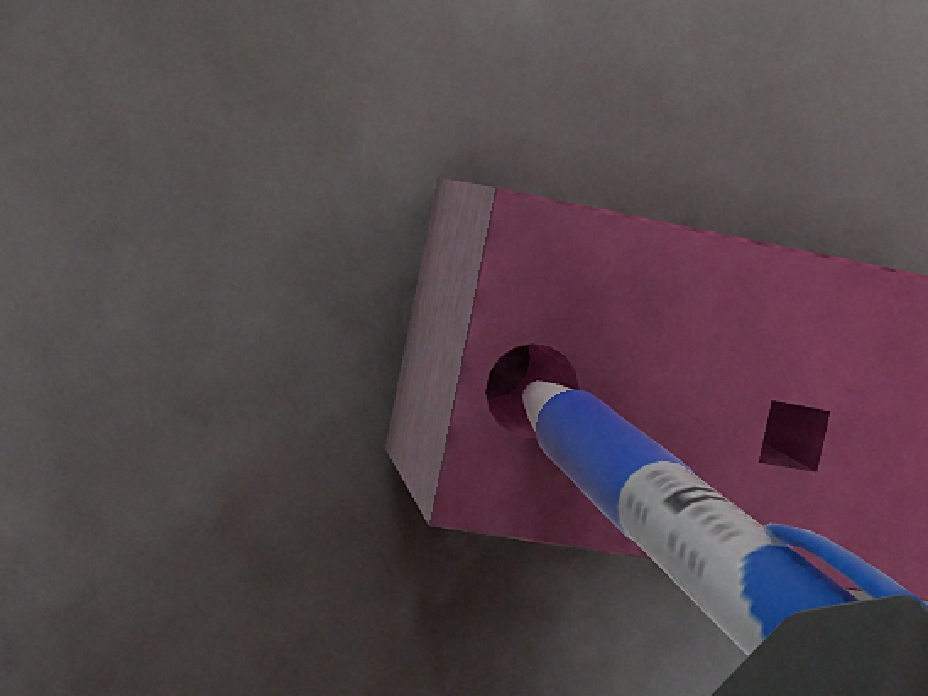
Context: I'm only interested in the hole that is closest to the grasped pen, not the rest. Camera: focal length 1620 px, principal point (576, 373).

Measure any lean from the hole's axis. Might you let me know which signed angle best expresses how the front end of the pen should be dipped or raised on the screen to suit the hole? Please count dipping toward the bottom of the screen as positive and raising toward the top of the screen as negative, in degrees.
+2.5°
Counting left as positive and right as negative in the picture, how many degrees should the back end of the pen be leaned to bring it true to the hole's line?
1.9°
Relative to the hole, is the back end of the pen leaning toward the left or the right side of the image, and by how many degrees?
Toward the right side, 1.9 degrees
